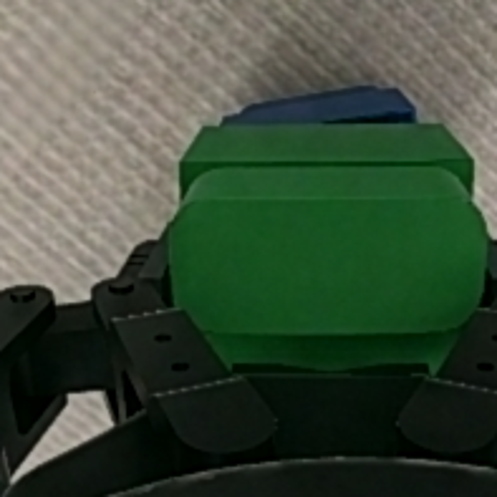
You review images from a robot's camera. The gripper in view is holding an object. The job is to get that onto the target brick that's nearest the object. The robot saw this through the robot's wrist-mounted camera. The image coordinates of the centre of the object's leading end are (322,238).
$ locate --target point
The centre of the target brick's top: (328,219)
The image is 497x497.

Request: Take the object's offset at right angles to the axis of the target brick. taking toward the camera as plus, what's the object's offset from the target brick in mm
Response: +6 mm
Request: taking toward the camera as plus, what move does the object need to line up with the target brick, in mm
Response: -6 mm
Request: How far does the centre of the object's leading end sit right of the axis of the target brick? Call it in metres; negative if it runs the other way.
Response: -0.002
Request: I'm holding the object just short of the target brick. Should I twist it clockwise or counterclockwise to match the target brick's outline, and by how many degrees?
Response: Counterclockwise, 9 degrees.
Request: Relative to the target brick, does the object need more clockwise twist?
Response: No.
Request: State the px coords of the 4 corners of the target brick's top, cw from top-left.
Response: (211,138), (415,105), (435,292), (247,321)
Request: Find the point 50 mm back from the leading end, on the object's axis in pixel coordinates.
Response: (326,326)
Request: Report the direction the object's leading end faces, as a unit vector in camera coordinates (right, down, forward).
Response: [0.11, -0.19, 0.98]
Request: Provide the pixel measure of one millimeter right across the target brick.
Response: 3.2
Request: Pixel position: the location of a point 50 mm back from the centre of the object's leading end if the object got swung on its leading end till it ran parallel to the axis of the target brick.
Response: (332,325)
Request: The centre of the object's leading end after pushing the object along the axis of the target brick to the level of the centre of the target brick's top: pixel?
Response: (318,201)
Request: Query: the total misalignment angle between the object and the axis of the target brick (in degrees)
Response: 1°
